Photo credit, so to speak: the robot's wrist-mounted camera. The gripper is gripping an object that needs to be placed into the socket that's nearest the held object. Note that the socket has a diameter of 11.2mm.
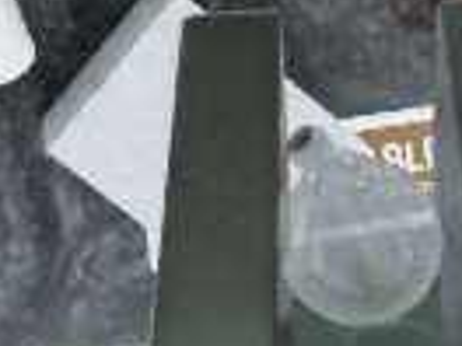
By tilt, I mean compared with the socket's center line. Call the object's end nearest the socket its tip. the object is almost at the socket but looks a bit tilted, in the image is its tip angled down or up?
its tip is angled down.

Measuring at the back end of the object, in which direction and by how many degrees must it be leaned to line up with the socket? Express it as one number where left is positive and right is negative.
-14°

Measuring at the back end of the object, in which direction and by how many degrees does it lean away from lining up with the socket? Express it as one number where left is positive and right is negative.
+14°
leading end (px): (330, 167)
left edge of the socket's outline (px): (286, 149)
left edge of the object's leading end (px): (308, 168)
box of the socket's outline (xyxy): [286, 124, 332, 171]
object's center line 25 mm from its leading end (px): (331, 170)
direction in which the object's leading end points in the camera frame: [0.04, 0.18, 0.98]
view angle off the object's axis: 1°
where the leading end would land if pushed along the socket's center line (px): (309, 148)
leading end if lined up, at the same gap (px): (330, 166)
